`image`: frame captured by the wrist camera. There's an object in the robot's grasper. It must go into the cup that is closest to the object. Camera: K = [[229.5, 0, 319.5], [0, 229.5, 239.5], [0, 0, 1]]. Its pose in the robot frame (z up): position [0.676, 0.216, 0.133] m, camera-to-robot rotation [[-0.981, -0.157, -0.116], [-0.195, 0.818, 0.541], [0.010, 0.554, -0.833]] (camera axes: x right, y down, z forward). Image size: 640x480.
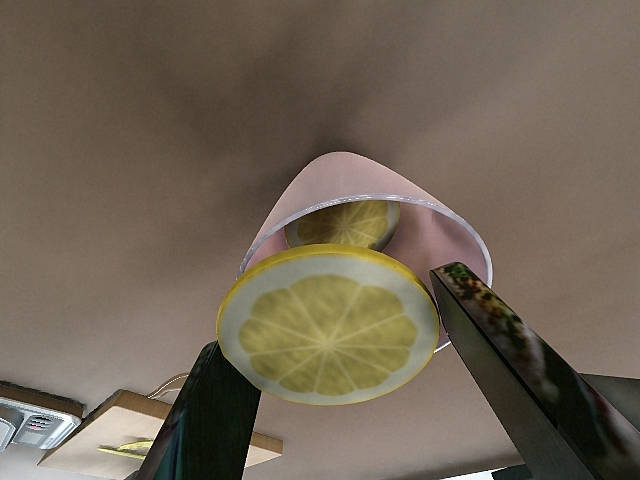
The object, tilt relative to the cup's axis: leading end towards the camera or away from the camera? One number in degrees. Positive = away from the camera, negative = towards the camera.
6
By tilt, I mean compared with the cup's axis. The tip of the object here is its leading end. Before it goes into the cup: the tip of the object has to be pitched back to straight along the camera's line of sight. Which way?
Toward the lens
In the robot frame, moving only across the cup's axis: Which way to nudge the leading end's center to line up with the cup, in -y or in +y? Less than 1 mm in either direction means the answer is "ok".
-y
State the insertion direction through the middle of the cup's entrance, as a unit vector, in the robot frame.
[0.00, 0.00, -1.00]
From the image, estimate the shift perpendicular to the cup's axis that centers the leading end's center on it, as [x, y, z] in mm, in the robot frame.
[-10.0, -2.3, 0.0]
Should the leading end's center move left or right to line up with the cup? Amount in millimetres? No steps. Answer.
right, 10.2 mm
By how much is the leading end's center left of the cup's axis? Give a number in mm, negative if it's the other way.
10.2
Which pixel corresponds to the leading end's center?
[327, 334]
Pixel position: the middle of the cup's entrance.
[360, 310]
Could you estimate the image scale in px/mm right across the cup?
3.3
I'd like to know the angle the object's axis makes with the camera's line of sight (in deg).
50°
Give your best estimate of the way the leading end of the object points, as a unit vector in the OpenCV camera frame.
[0.00, -0.47, 0.88]
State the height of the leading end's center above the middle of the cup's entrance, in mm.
7.7 mm
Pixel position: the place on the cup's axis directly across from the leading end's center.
[364, 333]
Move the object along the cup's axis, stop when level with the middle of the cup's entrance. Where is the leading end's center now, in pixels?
[326, 311]
